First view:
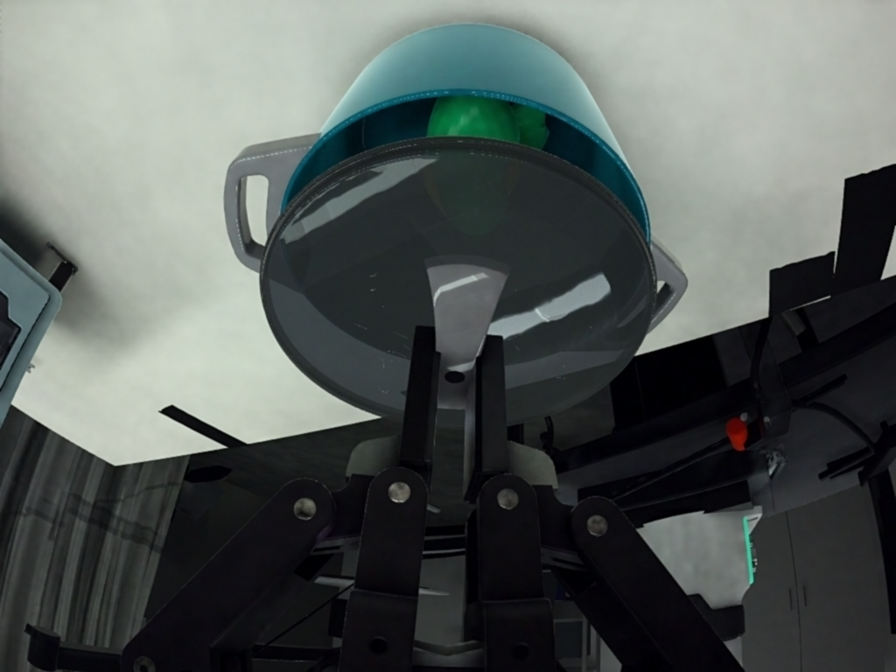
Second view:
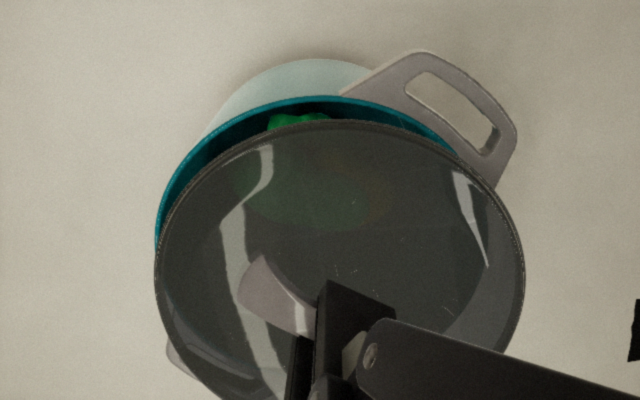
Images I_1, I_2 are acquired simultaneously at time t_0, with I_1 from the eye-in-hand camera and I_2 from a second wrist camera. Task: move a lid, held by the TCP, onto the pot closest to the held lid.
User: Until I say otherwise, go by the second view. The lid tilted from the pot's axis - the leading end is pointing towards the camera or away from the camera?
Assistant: Away
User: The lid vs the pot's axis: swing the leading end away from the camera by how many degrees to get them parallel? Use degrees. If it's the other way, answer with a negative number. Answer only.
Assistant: -3
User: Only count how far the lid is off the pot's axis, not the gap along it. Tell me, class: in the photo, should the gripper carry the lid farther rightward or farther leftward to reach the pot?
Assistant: It should carry it farther leftward.
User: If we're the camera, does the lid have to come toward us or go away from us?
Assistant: toward us
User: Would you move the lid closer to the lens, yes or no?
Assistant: Yes
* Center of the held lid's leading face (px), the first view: [457, 320]
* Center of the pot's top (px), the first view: [462, 268]
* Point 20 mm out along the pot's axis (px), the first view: [458, 321]
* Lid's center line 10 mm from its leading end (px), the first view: [455, 348]
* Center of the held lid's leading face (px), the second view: [336, 296]
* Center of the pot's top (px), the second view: [322, 261]
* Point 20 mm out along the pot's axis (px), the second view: [323, 298]
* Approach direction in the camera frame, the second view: [-0.02, -0.44, 0.90]
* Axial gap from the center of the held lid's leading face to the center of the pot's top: 16 mm
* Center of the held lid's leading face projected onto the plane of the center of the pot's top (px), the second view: [334, 266]
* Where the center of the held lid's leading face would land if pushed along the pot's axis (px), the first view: [459, 279]
